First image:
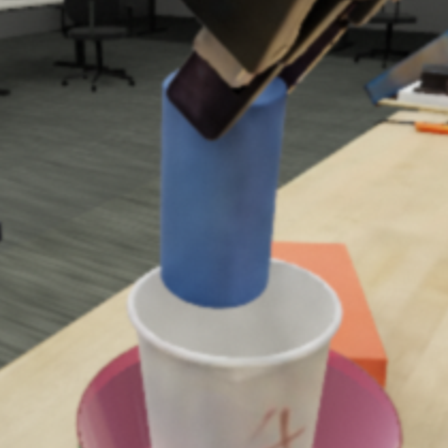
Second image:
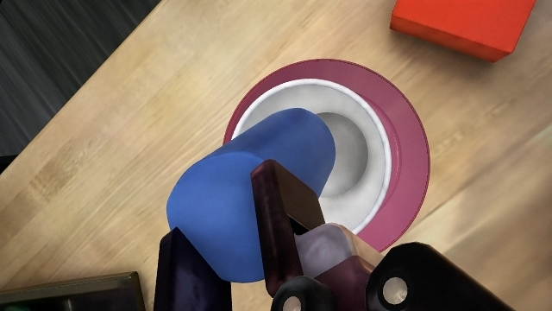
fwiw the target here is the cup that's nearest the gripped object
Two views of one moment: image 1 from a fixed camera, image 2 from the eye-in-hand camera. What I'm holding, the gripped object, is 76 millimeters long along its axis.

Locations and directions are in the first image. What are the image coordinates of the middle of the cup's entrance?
[233, 298]
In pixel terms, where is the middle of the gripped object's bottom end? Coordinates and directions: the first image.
[214, 274]
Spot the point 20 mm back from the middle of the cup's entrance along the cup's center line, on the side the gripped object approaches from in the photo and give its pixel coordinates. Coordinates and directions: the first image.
[234, 247]
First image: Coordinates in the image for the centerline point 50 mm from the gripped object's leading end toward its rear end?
[223, 153]
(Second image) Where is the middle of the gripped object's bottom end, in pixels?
[292, 150]
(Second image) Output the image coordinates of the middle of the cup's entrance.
[304, 166]
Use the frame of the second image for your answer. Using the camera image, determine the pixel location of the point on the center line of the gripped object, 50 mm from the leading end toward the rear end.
[261, 187]
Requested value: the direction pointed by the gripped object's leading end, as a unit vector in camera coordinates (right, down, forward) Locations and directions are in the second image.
[0.24, -0.26, 0.94]
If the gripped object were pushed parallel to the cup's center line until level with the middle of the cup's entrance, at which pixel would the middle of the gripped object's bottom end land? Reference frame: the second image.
[294, 150]
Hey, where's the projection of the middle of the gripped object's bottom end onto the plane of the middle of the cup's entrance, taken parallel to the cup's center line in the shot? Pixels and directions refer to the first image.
[214, 291]
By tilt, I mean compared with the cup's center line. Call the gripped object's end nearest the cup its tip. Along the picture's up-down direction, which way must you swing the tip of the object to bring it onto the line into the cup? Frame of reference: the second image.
Downward
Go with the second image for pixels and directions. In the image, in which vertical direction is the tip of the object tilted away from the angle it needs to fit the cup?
Up
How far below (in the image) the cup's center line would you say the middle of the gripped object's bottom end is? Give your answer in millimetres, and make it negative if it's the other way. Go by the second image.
-7.7
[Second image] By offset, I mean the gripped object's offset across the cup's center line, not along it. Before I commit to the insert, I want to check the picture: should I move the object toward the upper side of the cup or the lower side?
Move it toward the lower side in the picture.
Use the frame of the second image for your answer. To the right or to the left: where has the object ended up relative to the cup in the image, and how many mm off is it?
To the left, 4.6 mm
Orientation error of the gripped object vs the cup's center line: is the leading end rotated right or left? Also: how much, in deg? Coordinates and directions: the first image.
Left, 3.0°
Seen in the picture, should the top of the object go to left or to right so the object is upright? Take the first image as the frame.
left
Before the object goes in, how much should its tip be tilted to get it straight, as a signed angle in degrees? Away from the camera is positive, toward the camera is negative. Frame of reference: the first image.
-10.9°
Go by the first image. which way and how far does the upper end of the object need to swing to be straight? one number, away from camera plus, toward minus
+10.9°
